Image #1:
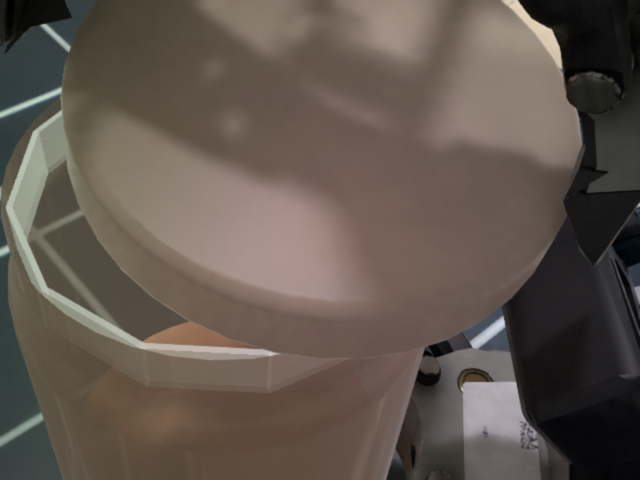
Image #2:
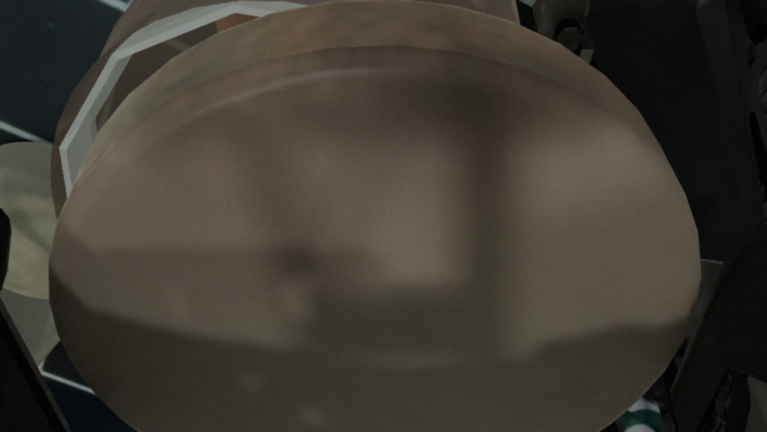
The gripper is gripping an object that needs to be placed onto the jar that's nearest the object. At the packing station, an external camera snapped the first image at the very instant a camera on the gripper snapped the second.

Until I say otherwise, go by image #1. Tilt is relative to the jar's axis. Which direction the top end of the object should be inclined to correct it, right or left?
It should be inclined to the left.

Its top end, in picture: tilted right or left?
right

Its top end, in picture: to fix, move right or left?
left

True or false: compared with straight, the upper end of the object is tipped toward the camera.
True

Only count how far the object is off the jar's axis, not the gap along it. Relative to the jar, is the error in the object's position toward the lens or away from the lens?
Toward the lens

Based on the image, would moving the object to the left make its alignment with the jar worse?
No

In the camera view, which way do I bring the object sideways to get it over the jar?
To the left
